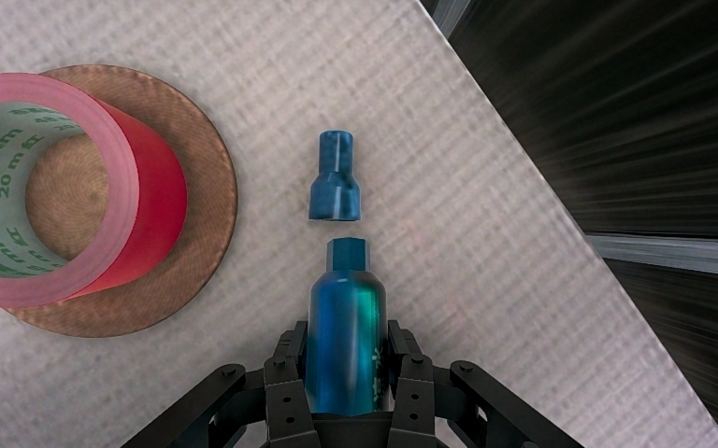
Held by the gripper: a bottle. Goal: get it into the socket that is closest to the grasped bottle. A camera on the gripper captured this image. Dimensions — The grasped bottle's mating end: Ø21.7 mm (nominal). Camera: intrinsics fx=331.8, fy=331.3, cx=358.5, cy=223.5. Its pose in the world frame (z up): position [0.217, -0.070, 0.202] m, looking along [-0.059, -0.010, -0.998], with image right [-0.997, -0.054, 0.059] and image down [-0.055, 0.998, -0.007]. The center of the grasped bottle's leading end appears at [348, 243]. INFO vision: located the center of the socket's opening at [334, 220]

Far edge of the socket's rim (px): [335, 220]
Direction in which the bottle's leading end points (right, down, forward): [0.00, -0.94, 0.34]
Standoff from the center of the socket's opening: 13 mm
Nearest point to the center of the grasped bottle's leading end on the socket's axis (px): [334, 243]
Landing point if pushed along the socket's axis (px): [348, 220]
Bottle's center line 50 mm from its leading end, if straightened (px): [347, 335]
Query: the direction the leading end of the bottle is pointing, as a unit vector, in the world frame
[0.03, -0.94, -0.34]
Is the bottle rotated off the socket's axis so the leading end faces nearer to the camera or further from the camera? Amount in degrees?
Further, 20 deg
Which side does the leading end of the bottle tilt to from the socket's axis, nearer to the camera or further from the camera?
Further
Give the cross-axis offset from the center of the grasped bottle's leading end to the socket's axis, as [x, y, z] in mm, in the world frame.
[7.7, 0.3, -0.1]
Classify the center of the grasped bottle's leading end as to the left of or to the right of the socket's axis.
Right
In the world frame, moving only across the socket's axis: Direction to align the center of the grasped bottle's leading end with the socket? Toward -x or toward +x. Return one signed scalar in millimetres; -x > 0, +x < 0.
-8
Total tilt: 20 deg
